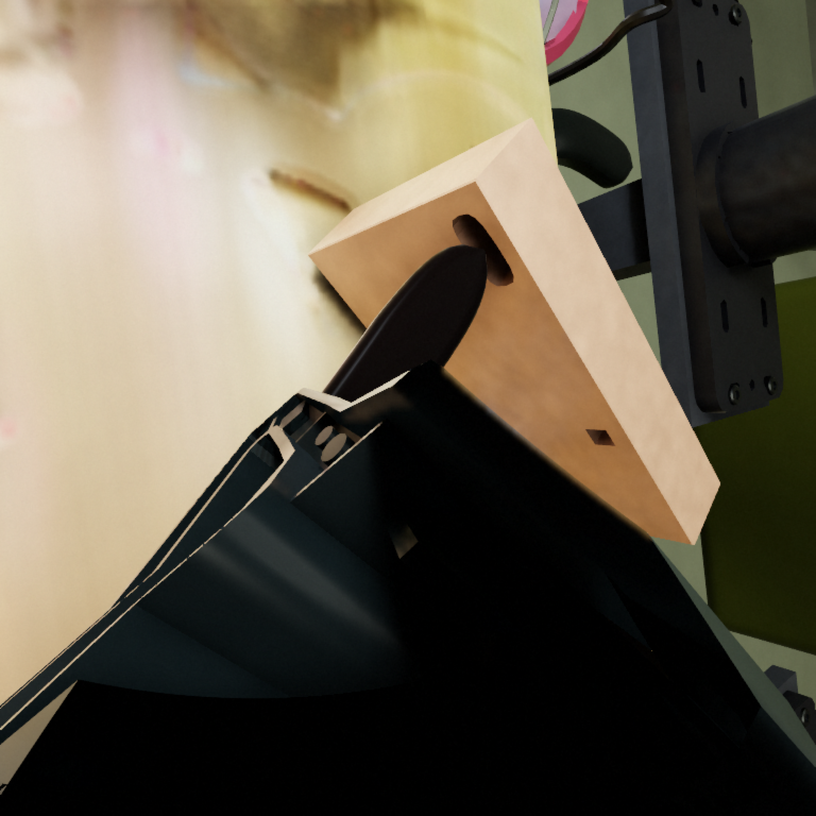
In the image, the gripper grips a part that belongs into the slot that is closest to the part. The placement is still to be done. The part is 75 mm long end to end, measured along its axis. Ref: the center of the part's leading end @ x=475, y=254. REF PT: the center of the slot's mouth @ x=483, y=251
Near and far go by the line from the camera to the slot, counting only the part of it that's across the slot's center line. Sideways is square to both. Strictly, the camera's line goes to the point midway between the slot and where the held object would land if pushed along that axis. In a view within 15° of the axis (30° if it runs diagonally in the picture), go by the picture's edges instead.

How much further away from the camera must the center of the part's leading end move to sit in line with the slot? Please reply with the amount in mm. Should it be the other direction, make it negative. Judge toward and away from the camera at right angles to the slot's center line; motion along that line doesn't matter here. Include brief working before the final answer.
Leading end at x=475, y=254, slot at x=483, y=251
Gap along the axis ≈ 6.5 mm
Pushed straight in, it lands at x=492, y=234
Its miss has a component of 18.6 px towards the camera
Scale that way ≈ 3.4 px/mm
Offset = 18.6 / 3.4 = 5.5 mm
=> 5.5

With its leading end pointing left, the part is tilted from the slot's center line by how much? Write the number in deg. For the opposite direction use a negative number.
2

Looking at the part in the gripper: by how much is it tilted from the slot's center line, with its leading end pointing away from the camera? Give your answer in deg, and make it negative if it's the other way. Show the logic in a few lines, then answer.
If it were straight, the part would be seen about 50° from end-on
It's seen about 52° from end-on
Its rear end leans 52 - 50 = 2° away from the camera, so its leading end points towards the camera
=> -2
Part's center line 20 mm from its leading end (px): x=421, y=326
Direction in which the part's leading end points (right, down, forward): [0.55, -0.75, 0.37]
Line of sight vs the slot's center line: 49°
